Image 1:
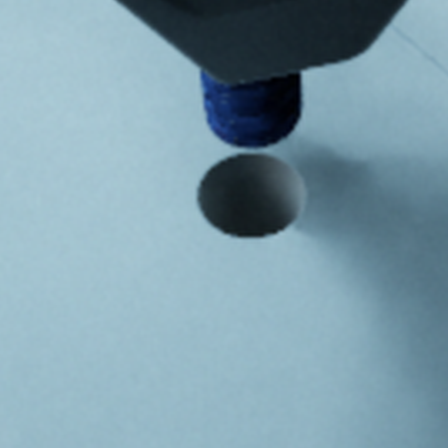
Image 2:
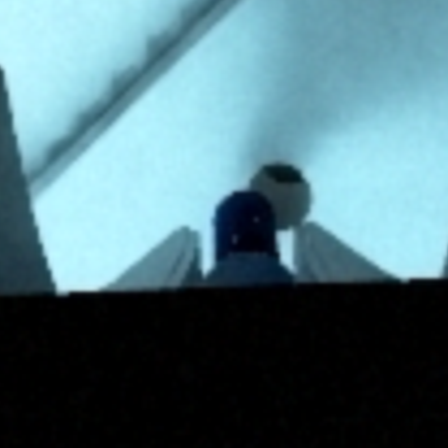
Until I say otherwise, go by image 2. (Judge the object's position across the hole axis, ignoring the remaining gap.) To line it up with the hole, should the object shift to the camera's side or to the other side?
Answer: the camera's side

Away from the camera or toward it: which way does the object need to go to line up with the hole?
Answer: toward

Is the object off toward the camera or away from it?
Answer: away

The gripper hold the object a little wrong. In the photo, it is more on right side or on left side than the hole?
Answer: Left side

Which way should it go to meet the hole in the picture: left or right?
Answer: Right

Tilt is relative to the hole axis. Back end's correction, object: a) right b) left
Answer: b

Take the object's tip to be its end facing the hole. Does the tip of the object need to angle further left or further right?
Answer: Further right

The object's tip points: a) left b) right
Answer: a
